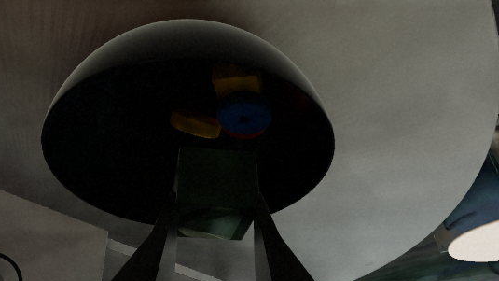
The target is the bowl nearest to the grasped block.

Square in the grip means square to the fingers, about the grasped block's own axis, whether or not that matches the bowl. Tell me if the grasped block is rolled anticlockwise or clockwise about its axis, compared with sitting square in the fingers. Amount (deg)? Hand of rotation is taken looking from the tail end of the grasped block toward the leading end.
10 degrees clockwise
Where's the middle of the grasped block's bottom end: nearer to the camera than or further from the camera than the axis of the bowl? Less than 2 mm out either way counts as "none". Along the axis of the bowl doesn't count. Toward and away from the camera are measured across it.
nearer
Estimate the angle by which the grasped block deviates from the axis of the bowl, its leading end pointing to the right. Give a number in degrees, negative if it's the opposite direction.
0
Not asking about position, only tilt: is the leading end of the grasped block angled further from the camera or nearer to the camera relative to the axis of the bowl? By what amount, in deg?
1 degree nearer
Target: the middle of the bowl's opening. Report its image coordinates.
(189, 168)
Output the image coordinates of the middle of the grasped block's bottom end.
(212, 169)
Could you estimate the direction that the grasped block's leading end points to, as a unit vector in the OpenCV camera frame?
[0.01, -0.84, 0.54]
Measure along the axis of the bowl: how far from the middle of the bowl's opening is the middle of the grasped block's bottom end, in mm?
21 mm
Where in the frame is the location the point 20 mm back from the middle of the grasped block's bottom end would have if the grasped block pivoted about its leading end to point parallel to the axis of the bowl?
(212, 204)
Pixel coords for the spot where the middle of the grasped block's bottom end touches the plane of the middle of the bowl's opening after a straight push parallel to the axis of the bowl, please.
(211, 138)
